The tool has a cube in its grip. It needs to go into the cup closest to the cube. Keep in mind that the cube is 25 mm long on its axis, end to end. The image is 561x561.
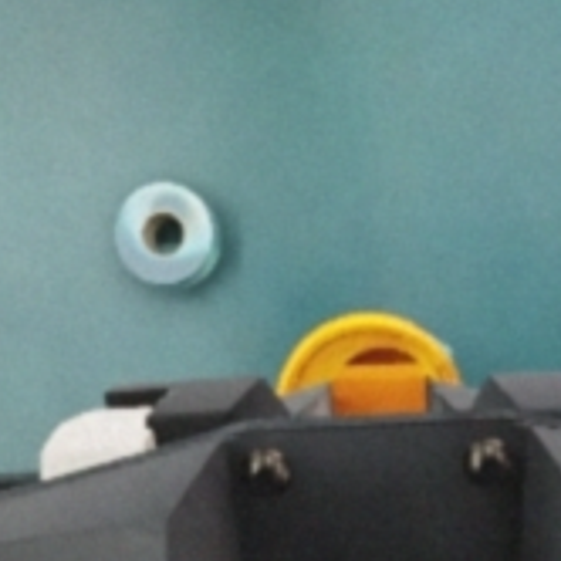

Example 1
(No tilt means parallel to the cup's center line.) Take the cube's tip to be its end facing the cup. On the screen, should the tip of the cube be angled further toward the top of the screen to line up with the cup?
No

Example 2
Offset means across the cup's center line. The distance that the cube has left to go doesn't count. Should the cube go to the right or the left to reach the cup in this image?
The left

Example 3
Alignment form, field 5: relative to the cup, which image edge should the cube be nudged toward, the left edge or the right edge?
Left edge

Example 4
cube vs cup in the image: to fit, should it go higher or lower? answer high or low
low
